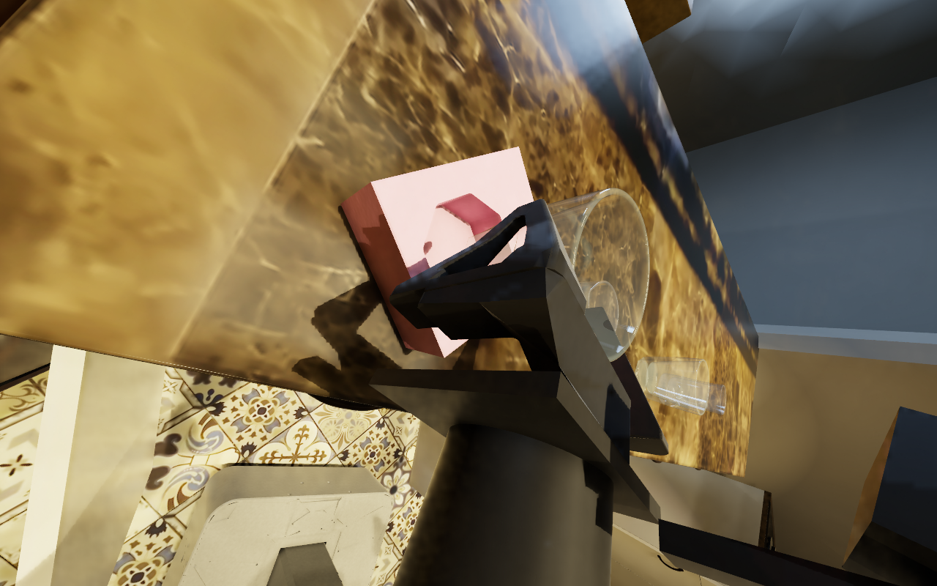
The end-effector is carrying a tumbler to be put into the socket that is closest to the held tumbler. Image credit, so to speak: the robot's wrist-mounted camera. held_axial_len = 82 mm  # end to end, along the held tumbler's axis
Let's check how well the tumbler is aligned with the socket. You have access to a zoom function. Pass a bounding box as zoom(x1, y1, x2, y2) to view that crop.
zoom(330, 120, 650, 440)
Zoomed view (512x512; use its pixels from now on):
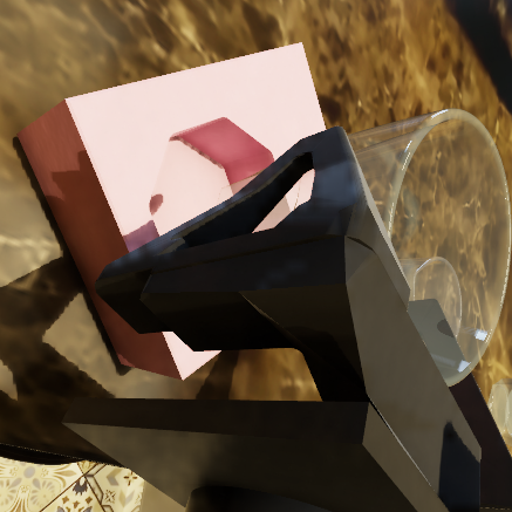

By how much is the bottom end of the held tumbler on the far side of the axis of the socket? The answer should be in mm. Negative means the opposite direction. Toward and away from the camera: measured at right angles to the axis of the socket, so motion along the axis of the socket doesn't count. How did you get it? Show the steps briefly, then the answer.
Leading end at (259, 246), socket at (228, 210)
Gap along the axis ≈ 2.8 mm
Pushed straight in, it lands at (255, 246)
Its miss has a component of 21.8 px to the far side
Scale that way ≈ 1.77 px/mm
Offset = 21.8 / 1.77 = 12.3 mm
So: 12.3

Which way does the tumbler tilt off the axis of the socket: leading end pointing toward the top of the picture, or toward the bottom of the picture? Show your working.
Leading end at (259, 246)
50 mm back along its center line: (365, 248)
If it were straight, that would be at (365, 237)
The difference has a component of 11.0 px toward the bottom of the picture
At about 2.96 px/mm, that's 11.0 / 2.96 = 3.7 mm
Its tail end leans asin(3.7 / 50) = 4° that way, so its leading end points toward the top of the picture
So: Up

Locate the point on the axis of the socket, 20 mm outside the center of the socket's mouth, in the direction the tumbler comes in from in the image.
(264, 204)

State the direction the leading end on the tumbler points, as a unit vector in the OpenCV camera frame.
[-0.65, -0.07, 0.76]

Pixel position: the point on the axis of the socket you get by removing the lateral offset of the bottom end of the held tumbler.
(233, 210)
